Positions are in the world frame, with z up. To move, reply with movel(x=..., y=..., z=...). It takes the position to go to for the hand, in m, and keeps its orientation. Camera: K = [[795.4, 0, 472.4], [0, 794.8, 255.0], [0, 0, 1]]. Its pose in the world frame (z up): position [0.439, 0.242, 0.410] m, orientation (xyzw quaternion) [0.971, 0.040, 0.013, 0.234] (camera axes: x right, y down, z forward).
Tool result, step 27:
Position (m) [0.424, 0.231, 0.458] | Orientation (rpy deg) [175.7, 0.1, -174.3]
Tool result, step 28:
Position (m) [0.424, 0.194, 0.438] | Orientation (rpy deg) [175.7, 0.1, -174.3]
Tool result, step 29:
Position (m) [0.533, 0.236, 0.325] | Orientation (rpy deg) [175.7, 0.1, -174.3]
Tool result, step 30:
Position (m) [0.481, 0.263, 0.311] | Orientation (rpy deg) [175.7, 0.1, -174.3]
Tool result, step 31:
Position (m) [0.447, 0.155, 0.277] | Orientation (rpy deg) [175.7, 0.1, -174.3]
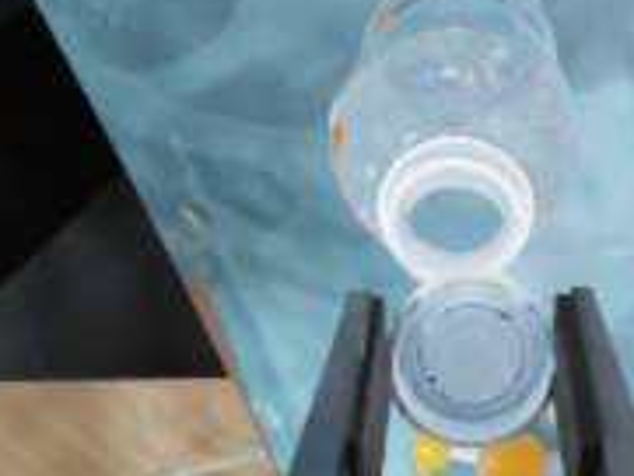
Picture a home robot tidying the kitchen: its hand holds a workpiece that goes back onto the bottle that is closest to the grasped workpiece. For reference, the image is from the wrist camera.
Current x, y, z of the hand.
[0.447, 0.155, 0.277]
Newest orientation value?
[175.7, 0.1, -174.3]
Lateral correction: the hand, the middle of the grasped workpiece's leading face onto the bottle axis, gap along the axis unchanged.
movel(x=0.442, y=0.165, z=0.277)
